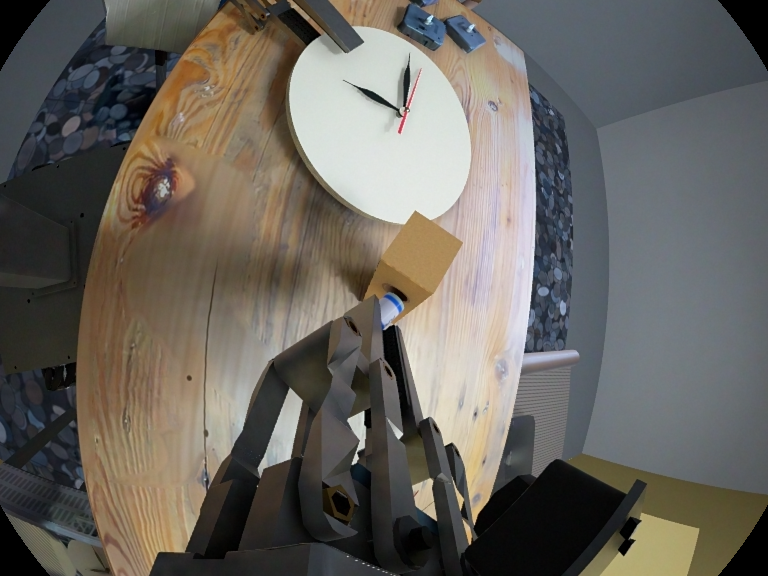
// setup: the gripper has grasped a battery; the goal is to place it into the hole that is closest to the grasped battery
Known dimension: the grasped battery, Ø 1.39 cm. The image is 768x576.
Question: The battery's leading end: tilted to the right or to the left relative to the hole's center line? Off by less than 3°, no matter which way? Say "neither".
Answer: right
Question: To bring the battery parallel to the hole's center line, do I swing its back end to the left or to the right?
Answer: right
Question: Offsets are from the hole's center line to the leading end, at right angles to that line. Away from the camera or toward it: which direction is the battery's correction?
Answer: Toward the camera.
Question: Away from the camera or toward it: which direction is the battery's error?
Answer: Away from the camera.
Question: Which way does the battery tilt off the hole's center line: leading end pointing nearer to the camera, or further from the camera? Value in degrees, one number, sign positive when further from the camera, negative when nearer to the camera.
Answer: +7
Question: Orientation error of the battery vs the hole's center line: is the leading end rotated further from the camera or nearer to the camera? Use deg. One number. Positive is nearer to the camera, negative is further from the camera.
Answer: -7
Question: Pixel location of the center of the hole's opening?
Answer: (395, 293)
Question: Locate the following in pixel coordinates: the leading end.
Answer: (395, 300)
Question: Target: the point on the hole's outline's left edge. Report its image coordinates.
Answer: (384, 285)
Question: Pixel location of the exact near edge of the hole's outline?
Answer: (398, 289)
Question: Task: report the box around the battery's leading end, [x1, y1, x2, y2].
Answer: [387, 291, 404, 309]
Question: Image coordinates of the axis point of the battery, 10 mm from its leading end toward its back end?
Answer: (384, 311)
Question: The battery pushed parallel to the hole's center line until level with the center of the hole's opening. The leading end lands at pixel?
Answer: (398, 297)
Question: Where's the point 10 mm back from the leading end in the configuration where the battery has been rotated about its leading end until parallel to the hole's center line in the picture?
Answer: (387, 314)
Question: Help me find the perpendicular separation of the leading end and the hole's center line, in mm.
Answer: 4 mm
